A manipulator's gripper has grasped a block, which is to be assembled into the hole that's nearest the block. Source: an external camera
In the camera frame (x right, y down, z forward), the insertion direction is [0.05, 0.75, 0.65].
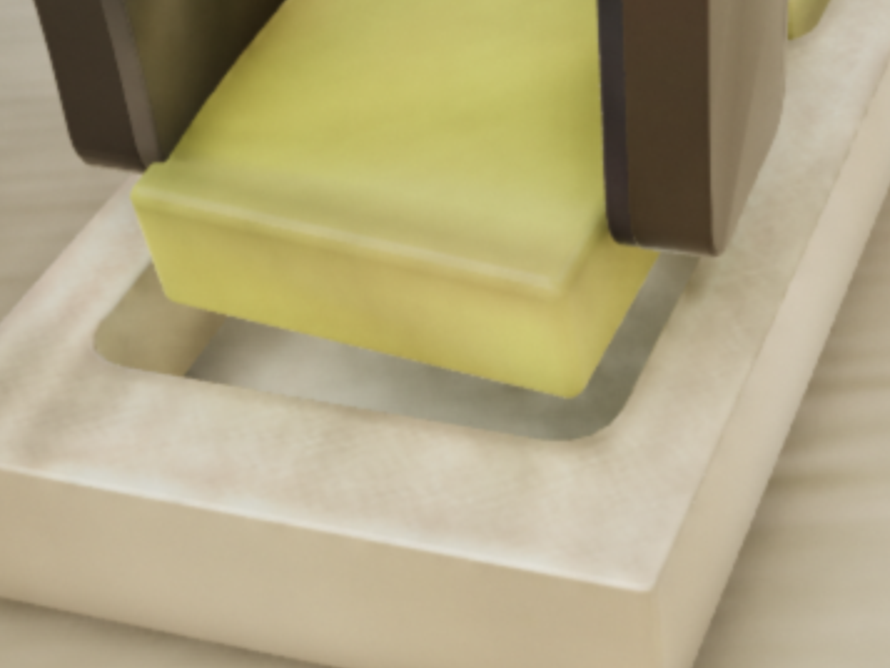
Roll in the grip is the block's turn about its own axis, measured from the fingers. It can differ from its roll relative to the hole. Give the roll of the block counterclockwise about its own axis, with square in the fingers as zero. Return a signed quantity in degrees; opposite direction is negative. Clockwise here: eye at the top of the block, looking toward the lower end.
-5.7
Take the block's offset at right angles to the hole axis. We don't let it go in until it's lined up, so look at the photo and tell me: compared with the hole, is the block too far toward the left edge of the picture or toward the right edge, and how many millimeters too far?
Toward the right edge, 2.1 mm
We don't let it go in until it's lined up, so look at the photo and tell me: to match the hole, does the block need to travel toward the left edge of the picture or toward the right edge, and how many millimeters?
Toward the left edge, 2.1 mm
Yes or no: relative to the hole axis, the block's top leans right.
no
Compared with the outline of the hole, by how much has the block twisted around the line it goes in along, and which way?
Clockwise, 4.5°.
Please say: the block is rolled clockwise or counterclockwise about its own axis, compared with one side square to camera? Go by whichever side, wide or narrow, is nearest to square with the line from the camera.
clockwise
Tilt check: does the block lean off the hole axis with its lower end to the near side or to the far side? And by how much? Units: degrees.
far side, 6.2 degrees
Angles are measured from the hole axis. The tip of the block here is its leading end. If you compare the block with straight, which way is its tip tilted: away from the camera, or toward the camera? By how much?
Away from the camera, 6.2 degrees
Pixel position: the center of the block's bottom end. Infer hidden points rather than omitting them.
(463, 205)
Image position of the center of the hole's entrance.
(439, 232)
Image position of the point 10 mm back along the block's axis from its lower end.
(441, 99)
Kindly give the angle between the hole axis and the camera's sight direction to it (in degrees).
54.3 degrees
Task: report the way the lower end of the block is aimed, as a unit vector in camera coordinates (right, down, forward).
[0.07, 0.67, 0.74]
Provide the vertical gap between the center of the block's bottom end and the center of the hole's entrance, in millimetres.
2.4 mm
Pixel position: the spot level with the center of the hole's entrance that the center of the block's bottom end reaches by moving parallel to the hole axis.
(467, 231)
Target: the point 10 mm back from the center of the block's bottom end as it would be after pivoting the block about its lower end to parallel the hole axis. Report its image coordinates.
(446, 89)
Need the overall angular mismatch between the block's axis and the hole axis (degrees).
6.7 degrees
